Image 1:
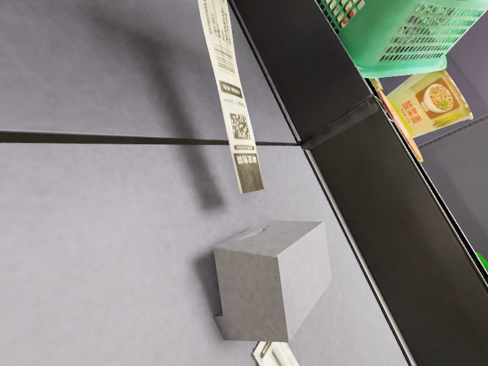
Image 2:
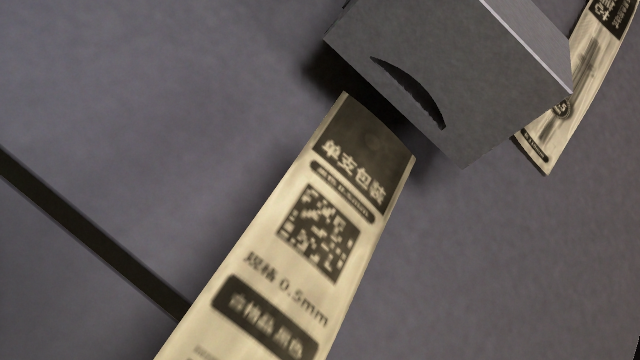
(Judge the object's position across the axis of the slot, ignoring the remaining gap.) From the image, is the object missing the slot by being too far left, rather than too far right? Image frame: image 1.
No

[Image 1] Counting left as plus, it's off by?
-1.3 mm

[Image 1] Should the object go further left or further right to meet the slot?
left

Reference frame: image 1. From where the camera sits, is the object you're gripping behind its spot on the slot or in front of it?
Behind

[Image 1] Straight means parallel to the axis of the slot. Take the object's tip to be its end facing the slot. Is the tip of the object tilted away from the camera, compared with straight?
No

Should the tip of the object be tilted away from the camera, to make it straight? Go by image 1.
Yes

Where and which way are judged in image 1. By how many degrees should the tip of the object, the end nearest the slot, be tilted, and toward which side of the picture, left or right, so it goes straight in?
4° to the left
